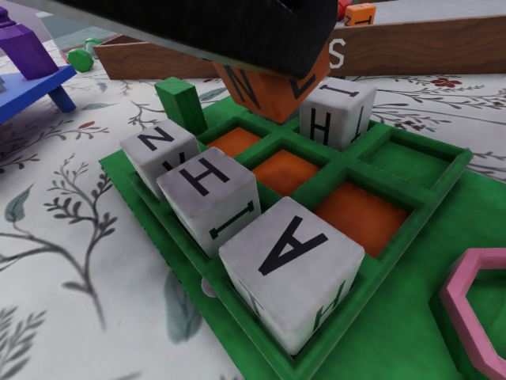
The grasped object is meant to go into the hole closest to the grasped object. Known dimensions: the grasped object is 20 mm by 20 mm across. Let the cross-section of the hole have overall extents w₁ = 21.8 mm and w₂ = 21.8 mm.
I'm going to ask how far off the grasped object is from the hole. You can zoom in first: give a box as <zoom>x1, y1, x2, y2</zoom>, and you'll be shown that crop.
<zoom>180, 0, 400, 220</zoom>
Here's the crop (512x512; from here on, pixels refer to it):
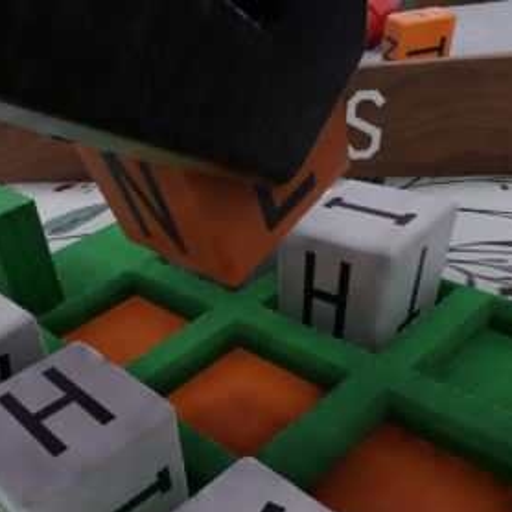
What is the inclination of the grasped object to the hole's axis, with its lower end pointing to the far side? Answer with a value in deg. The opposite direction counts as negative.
13
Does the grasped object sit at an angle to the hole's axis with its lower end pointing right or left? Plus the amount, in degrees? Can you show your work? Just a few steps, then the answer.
Lower end at (233, 208)
10 mm back along its center line: (206, 130)
If it were straight, that would be at (228, 114)
The difference has a component of 23.1 px left
At about 9.62 px/mm, that's 23.1 / 9.62 = 2.4 mm
Its back end leans asin(2.4 / 10) = 14° that way, so its lower end points right
Answer: right, 14°
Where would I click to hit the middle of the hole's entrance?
(240, 379)
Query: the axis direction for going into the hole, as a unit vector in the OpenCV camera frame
[0.13, 0.69, 0.71]
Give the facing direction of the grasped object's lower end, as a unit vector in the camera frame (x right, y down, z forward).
[0.38, 0.47, 0.80]
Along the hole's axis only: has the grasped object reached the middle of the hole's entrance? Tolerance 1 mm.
no
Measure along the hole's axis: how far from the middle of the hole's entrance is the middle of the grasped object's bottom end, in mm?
26.3 mm
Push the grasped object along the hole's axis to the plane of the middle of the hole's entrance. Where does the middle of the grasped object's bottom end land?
(241, 379)
